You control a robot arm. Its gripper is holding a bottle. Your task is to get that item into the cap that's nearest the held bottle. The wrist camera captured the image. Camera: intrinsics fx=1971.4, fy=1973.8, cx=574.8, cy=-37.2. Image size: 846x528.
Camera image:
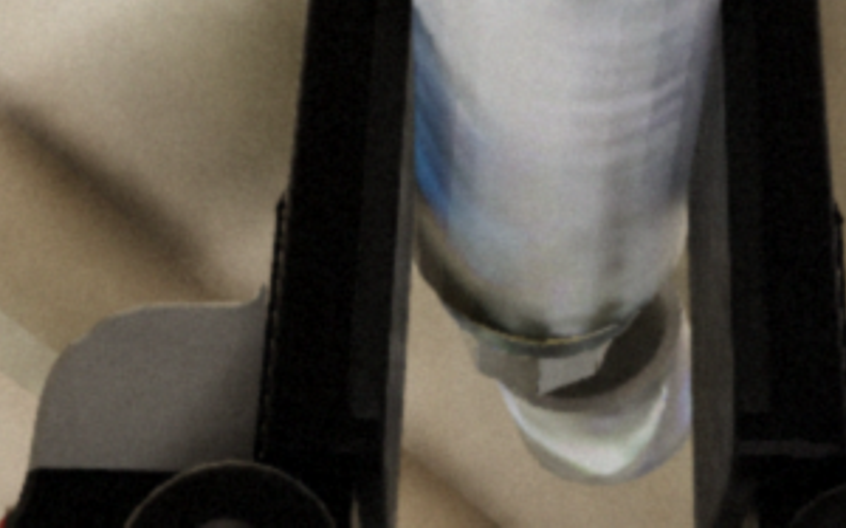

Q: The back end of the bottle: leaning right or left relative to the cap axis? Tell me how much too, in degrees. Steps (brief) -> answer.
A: Leading end at [536, 320]
30 mm back along its center line: [552, 108]
If it were straight, that would be at [447, 87]
The difference has a component of 90.4 px right
At about 14.09 px/mm, that's 90.4 / 14.09 = 6.4 mm
Its back end leans asin(6.4 / 30) = 12° that way, so its leading end points left
So: 12 deg right

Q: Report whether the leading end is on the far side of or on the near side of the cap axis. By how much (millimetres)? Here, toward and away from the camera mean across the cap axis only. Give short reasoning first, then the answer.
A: Leading end at [536, 320], cap at [582, 323]
Gap along the axis ≈ 8.4 mm
Pushed straight in, it lands at [557, 375]
Its miss has a component of 39.3 px to the near side
Scale that way ≈ 9.69 px/mm
Offset = 39.3 / 9.69 = 4.1 mm
So: 4.1 mm to the near side

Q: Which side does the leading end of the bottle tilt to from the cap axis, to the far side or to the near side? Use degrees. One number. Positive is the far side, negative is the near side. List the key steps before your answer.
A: Leading end at [536, 320]
30 mm back along its center line: [552, 108]
If it were straight, that would be at [447, 87]
The difference has a component of 46.5 px to the near side
At about 10.42 px/mm, that's 46.5 / 10.42 = 4.5 mm
Its back end leans asin(4.5 / 30) = 9° that way, so its leading end points to the far side
So: 9
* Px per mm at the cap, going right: 11.5
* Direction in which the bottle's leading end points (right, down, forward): [-0.05, 0.64, 0.77]
